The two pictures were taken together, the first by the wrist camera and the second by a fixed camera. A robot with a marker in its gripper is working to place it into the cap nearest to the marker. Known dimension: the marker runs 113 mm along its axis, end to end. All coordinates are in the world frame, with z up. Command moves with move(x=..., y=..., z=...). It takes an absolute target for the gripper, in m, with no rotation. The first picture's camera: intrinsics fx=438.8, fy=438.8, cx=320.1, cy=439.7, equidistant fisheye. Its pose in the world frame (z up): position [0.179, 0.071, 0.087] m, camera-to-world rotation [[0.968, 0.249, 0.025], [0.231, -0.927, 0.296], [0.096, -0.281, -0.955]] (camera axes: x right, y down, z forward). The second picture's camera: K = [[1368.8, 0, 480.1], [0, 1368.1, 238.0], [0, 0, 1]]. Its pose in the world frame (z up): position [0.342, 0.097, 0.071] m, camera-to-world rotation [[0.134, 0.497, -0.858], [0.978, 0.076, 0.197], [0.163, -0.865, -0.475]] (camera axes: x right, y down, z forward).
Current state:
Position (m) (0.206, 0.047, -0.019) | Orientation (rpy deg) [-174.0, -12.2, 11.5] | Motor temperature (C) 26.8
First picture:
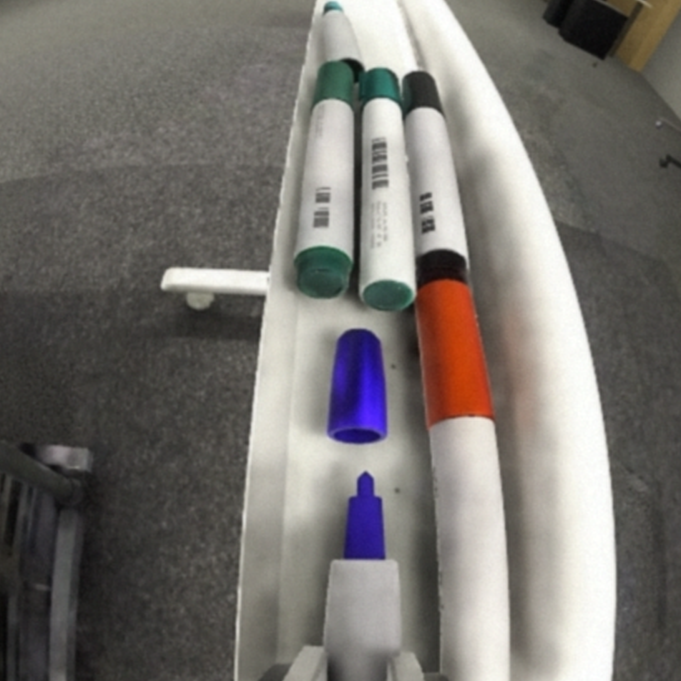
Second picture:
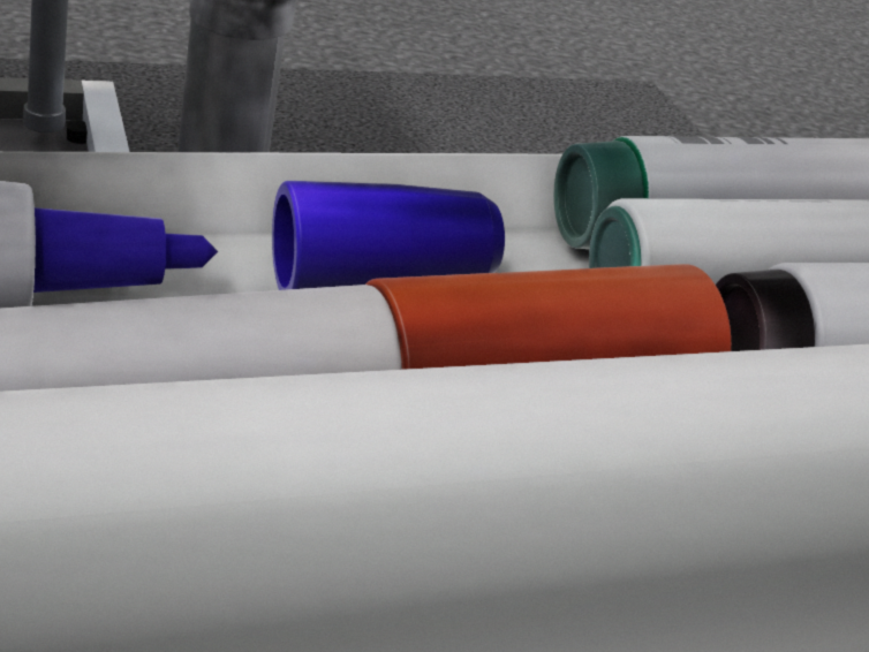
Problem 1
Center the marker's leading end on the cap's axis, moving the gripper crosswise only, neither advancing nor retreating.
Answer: move(x=0.204, y=0.047, z=-0.019)
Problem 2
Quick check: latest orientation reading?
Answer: [-174.0, -12.2, 11.5]
